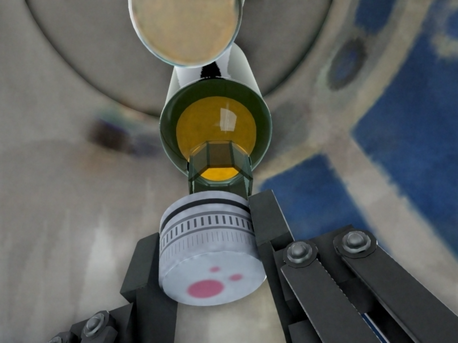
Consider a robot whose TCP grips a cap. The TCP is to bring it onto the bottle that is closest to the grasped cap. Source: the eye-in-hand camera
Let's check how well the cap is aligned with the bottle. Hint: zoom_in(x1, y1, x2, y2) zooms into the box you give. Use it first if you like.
zoom_in(130, 130, 310, 310)
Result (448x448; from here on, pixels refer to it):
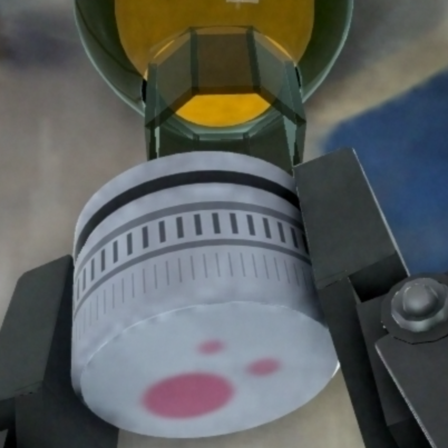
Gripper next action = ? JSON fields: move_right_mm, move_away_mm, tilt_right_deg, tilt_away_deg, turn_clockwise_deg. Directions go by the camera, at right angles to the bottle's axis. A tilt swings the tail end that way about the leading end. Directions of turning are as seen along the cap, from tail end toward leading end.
{"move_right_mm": 4.3, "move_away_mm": 0.2, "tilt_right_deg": -4, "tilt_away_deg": -3, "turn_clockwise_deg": 0}
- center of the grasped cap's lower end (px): (196,236)
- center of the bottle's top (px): (226,149)
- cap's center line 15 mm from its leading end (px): (209,347)
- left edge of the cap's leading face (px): (75,249)
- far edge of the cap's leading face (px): (200,304)
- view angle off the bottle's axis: 42°
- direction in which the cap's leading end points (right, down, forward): [-0.14, -0.65, 0.75]
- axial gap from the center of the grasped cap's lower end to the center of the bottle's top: 15.7 mm
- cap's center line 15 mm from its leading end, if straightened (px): (198,344)
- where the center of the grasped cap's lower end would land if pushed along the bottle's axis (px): (195,149)
